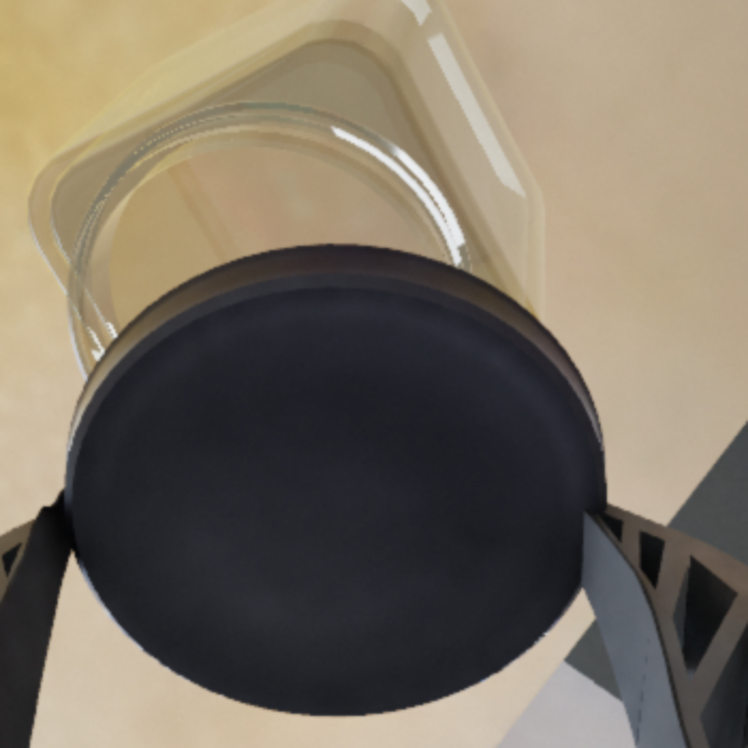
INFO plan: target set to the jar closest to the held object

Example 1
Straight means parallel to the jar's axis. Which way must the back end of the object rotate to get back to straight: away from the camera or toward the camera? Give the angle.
Toward the camera, 4°
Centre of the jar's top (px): (259, 326)
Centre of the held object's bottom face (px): (335, 480)
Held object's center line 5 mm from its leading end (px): (335, 501)
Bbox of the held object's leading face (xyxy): [67, 240, 601, 682]
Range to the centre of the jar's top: 23.9 cm
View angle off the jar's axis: 25°
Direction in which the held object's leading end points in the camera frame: [0.00, -0.47, 0.88]
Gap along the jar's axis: 38.4 mm
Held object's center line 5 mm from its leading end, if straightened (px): (330, 498)
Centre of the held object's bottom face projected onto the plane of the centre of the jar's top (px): (366, 365)
